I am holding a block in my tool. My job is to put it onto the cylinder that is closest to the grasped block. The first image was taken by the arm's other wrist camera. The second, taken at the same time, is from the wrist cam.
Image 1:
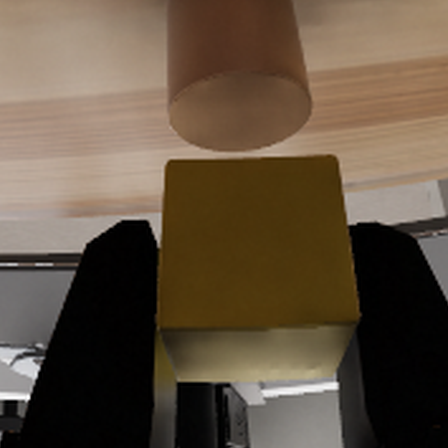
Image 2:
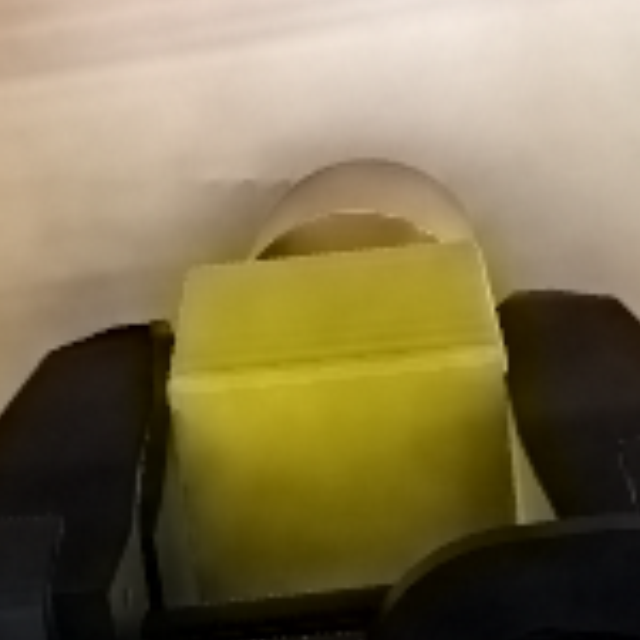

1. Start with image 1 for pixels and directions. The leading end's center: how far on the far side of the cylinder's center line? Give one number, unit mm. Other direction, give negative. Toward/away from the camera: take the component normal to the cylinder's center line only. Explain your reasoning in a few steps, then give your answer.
Image 1: leading end at [251, 202], cylinder at [241, 116]
Image 2: leading end at [346, 393], cylinder at [357, 342]
Let g be the gap along the axis, d the offset away from image 1's camera, and s the offset to the right in image 1
s ≈ 0.2 mm
In image 1 it looks 15.4 mm out along the axis: 0.84 g + 0.55 d = 15.4
In image 2 it looks 5.0 mm out along the axis: 0.28 g - 0.91 d + 0.3 s = 5.0
Solving: g = 18.2 mm, d = 0.2 mm
Answer: 0.2
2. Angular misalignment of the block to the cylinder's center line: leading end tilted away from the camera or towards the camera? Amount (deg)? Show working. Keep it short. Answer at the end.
Leading end at [251, 202]
20 mm back along its center line: [255, 308]
If it were straight, that would be at [262, 311]
The difference has a component of 3.4 px towards the camera
At about 1.63 px/mm, that's 3.4 / 1.63 = 2.1 mm
Its rear end leans asin(2.1 / 20) = 6° that way, so its leading end points away from the camera
Answer: Away, 6°
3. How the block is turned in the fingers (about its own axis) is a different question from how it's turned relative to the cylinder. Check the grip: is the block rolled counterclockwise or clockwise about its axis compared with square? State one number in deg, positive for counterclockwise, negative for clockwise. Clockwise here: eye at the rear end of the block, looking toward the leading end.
-1
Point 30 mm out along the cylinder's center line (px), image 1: [256, 264]
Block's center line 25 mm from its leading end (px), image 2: [351, 508]
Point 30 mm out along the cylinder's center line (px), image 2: [341, 432]
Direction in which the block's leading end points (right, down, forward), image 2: [0.04, -0.26, 0.96]
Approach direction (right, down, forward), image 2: [0.12, -0.17, 0.98]
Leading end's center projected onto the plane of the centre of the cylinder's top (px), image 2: [355, 341]
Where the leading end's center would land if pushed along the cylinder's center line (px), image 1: [242, 116]
